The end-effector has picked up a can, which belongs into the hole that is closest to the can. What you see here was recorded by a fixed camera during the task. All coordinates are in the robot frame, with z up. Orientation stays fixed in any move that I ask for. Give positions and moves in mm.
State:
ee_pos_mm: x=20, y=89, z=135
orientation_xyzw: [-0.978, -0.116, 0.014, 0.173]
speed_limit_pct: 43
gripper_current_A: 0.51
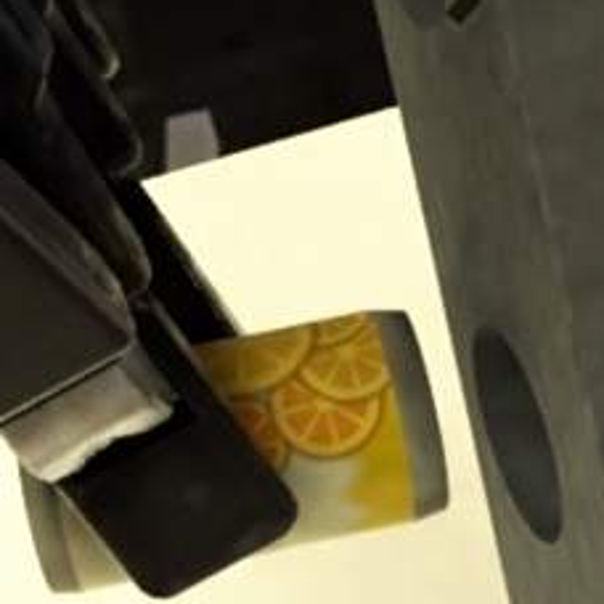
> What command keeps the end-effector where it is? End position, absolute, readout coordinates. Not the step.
x=20, y=89, z=135
